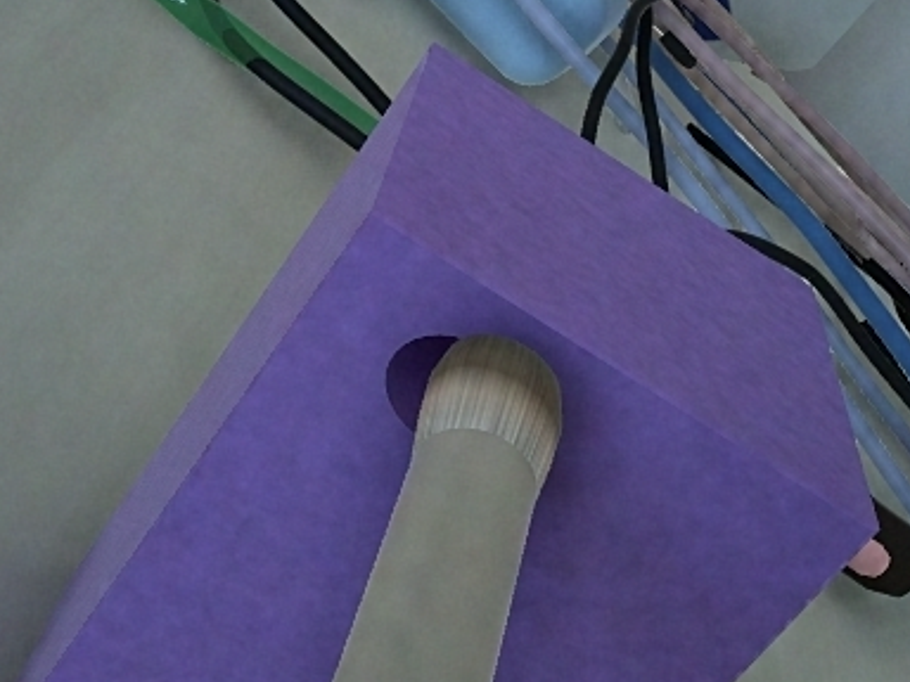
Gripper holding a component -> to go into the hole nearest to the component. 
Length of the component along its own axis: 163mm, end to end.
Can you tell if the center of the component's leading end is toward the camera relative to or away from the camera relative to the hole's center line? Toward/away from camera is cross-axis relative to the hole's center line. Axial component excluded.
toward

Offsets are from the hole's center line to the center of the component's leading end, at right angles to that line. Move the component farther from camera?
Yes

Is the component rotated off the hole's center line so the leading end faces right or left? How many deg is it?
right, 5°

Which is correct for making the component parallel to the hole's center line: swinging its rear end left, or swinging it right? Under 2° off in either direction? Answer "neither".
right

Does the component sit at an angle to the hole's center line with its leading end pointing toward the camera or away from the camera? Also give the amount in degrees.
toward, 8°

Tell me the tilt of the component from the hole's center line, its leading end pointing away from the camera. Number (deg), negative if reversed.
-8
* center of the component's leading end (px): x=506, y=366
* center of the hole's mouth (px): x=453, y=394
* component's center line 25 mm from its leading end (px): x=435, y=607
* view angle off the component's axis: 37°
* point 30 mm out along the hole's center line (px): x=404, y=654
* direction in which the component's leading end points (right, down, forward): [0.23, -0.47, 0.85]
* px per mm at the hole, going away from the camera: 11.6

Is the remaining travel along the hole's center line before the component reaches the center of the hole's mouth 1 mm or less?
yes
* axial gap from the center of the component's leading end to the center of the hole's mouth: 0.9 mm
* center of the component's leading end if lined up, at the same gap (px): x=452, y=400
